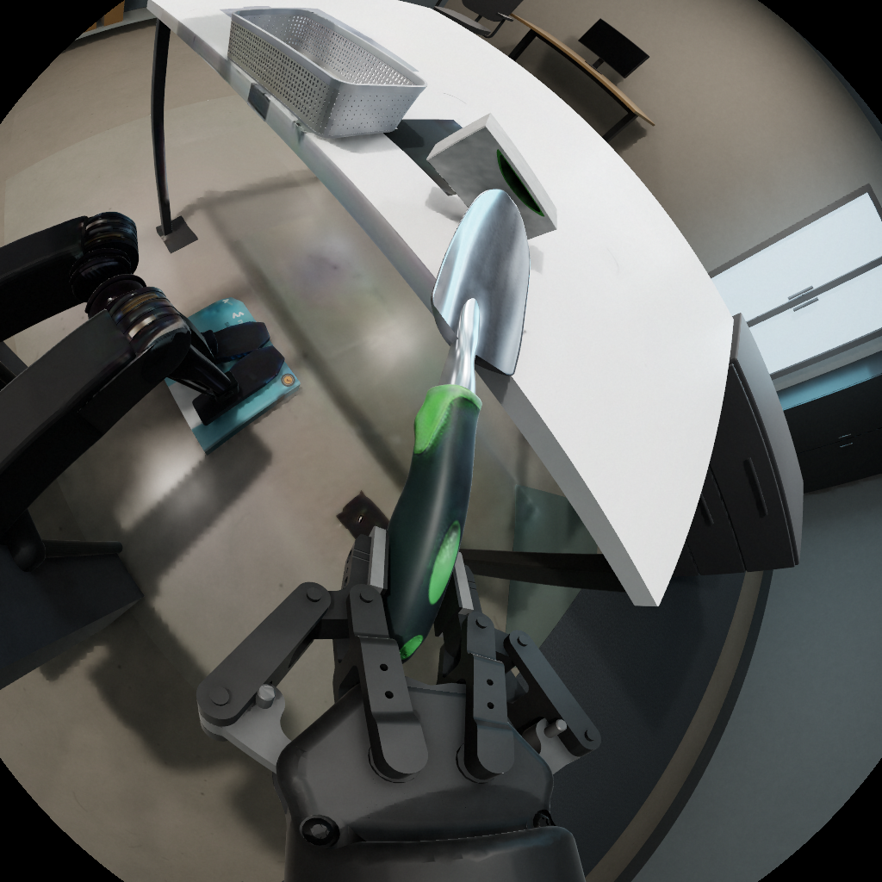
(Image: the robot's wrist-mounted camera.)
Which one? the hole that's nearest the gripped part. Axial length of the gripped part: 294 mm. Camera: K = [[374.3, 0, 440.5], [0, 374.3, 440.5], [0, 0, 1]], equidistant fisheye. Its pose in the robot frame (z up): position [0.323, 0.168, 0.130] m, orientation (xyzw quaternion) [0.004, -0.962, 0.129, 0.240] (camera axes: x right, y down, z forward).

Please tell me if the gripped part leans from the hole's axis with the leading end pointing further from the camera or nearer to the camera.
Nearer
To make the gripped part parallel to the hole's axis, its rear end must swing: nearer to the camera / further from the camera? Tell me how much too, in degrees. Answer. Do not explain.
8° nearer
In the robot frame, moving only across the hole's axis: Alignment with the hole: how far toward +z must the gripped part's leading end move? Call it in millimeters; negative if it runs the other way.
+5.8
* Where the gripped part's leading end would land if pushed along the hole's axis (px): [512, 191]
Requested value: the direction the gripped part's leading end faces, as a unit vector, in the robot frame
[-0.29, -0.94, 0.16]
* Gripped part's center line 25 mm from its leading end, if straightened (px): [508, 216]
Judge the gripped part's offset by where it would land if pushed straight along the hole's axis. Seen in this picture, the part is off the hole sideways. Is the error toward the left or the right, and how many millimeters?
Toward the left, 3.0 mm
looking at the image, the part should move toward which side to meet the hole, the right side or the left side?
the right side
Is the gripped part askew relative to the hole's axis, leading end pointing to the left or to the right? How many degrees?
5° right
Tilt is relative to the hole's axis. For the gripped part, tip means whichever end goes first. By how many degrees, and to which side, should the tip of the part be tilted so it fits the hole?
5° to the left
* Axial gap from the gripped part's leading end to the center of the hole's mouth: 11.9 mm
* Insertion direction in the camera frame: [0.20, -0.91, 0.37]
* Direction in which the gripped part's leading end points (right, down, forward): [0.28, -0.93, 0.24]
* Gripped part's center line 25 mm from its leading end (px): [504, 219]
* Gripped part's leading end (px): [511, 198]
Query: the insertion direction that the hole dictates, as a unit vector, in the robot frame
[-0.29, -0.96, 0.00]
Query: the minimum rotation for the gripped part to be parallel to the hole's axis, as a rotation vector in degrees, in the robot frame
[9, -3, 0]
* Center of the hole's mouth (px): [517, 186]
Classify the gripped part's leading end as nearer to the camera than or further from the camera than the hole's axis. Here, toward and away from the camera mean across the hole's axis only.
Further
